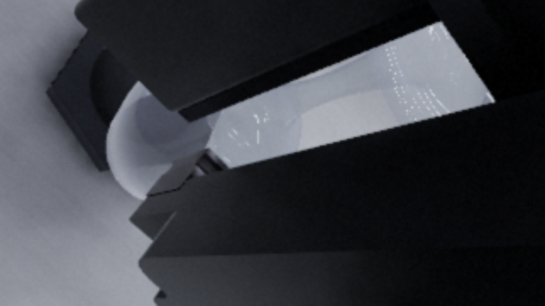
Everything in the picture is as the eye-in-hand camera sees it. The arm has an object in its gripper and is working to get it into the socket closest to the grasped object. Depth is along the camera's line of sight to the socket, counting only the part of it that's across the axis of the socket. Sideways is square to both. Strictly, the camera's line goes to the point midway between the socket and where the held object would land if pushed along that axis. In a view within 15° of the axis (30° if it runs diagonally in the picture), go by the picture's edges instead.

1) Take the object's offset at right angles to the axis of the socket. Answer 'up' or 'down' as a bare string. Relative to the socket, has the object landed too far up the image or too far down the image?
down
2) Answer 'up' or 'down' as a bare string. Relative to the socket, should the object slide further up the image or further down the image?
up
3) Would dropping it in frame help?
No
